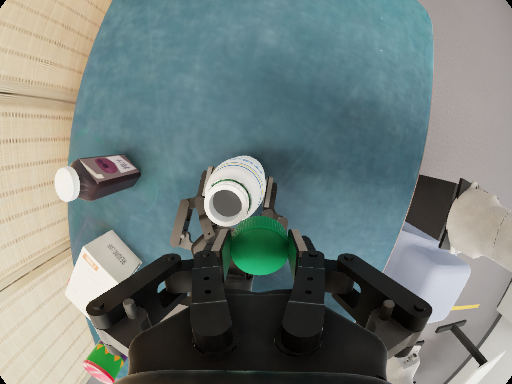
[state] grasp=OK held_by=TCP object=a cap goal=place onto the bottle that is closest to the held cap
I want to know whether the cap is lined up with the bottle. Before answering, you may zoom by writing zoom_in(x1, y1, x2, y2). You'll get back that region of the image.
zoom_in(150, 140, 350, 340)
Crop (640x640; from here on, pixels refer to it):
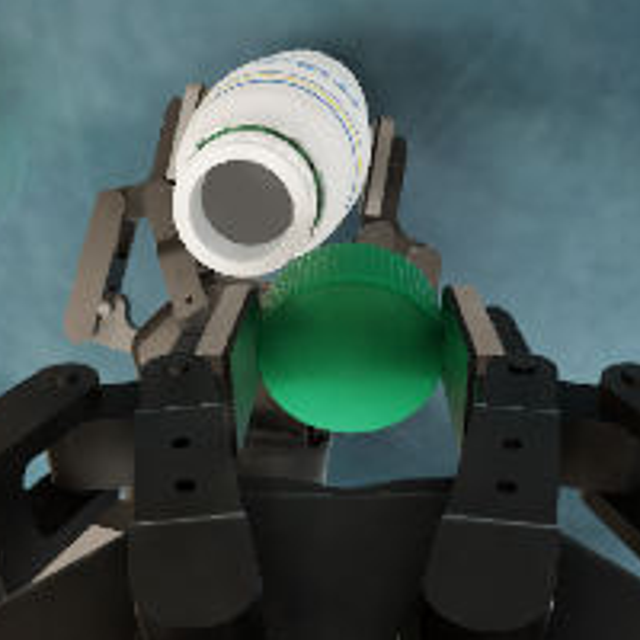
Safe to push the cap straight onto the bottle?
Not yet. Swing the cap's back end 2.3° left and 6.3° closer to the camera, pivoting on its leading end. Shift the cap 32 mm left and 16 mm closer to the camera. Then slide it straight on.
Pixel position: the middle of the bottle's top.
[240, 211]
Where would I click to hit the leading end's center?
[351, 322]
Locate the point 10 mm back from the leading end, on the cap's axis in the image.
[351, 345]
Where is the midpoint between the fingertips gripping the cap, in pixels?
[350, 335]
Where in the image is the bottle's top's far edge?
[226, 276]
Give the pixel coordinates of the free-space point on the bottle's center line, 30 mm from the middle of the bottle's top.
[216, 250]
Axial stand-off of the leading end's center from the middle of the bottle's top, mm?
Can't tell exactly from this far: probably 0 to 15 mm. A closer look would settle it.
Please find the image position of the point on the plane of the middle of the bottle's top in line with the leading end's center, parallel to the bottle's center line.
[351, 304]
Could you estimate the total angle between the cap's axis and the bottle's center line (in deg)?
6.7
